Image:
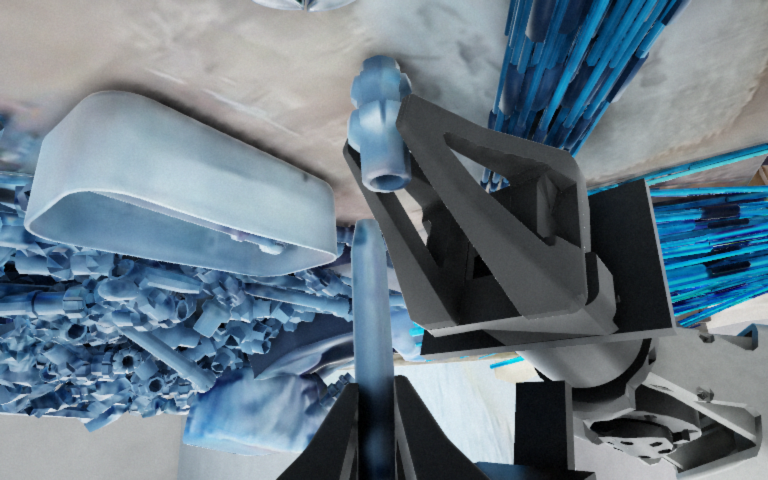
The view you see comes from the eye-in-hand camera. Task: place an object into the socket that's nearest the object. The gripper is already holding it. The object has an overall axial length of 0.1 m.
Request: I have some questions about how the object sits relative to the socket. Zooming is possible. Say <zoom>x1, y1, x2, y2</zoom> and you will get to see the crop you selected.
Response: <zoom>260, 160, 470, 370</zoom>
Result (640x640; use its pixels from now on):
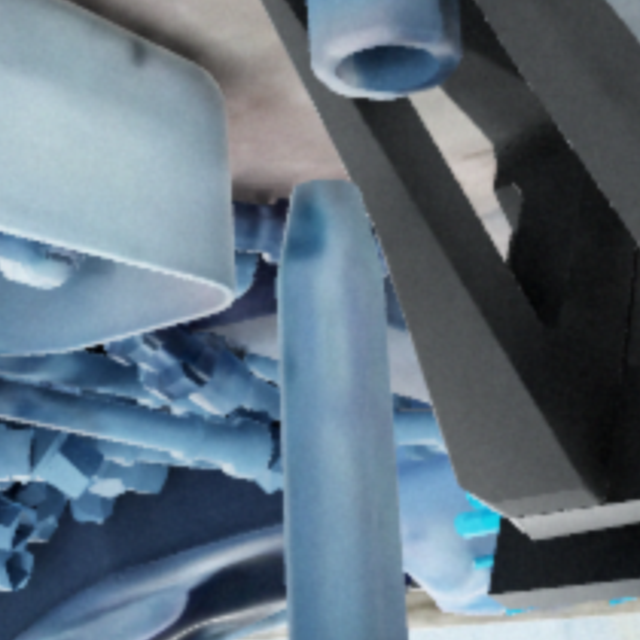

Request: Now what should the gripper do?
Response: Move the object 7 mm right and 3 mm toward the camera. Then slide it straight in.

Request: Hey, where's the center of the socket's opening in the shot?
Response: (387, 68)

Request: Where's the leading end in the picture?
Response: (325, 191)

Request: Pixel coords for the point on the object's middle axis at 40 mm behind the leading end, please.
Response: (347, 608)

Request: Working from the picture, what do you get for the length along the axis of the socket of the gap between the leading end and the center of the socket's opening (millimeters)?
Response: 12 mm

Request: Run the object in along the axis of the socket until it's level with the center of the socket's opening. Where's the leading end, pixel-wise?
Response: (318, 84)

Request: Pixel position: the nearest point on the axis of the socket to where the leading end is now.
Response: (396, 177)
